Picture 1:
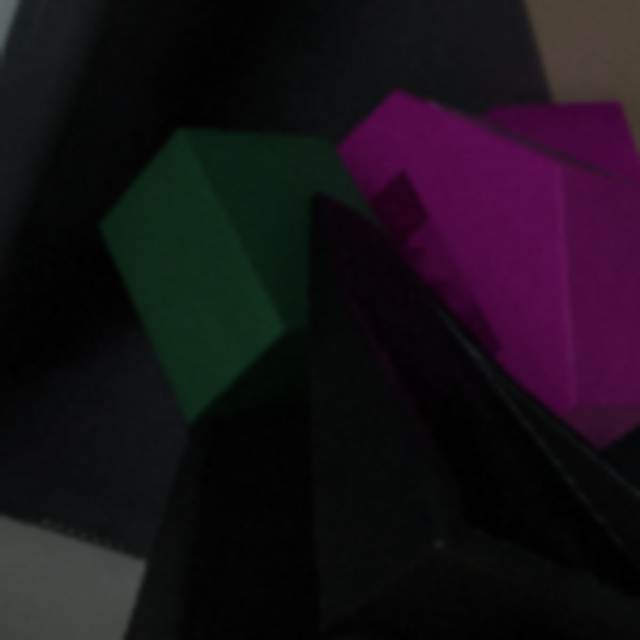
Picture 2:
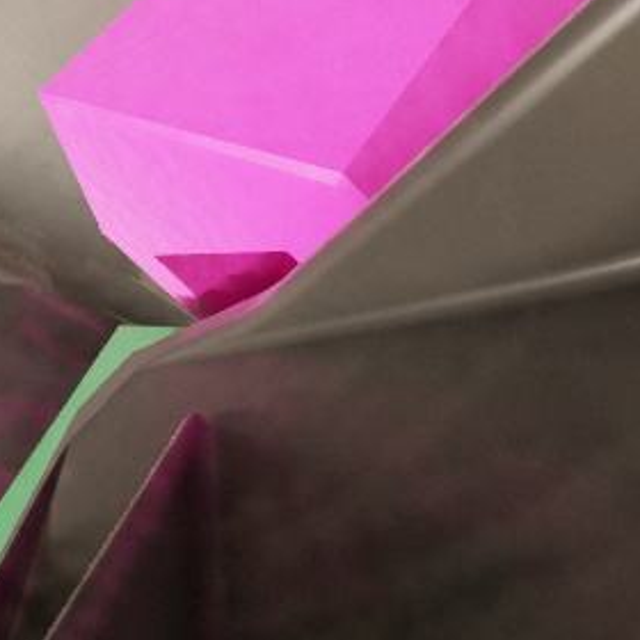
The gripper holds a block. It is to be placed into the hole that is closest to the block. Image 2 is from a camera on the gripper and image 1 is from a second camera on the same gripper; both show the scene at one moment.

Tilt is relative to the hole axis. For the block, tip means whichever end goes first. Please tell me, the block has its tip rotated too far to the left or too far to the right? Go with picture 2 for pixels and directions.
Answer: Too far to the left.

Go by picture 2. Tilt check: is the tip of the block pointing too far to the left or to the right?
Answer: left

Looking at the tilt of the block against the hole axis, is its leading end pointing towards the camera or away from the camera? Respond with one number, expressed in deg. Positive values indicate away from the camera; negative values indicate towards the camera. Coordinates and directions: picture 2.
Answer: 4

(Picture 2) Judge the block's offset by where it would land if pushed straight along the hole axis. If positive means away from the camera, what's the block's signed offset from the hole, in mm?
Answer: +11.8 mm

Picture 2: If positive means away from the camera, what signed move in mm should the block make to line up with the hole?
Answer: -11.8 mm
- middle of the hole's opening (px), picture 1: (399, 297)
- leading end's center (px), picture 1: (334, 262)
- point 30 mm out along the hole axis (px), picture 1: (285, 286)
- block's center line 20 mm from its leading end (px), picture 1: (256, 268)
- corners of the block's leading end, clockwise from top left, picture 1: (328, 136), (432, 309), (340, 390), (250, 221)
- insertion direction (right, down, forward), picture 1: [0.62, 0.18, 0.76]
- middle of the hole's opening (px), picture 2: (278, 326)
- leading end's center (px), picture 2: (236, 381)
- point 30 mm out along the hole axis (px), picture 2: (117, 554)
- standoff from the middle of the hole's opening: 6.8 mm
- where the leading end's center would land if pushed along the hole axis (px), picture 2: (264, 340)
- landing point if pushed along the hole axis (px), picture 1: (358, 265)

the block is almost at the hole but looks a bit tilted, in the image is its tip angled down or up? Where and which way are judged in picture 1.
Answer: its tip is angled up.

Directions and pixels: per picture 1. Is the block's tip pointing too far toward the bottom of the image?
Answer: No

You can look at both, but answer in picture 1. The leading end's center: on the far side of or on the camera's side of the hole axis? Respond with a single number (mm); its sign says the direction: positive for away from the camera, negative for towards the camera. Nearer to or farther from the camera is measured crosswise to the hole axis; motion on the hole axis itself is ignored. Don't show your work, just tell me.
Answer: 10.7
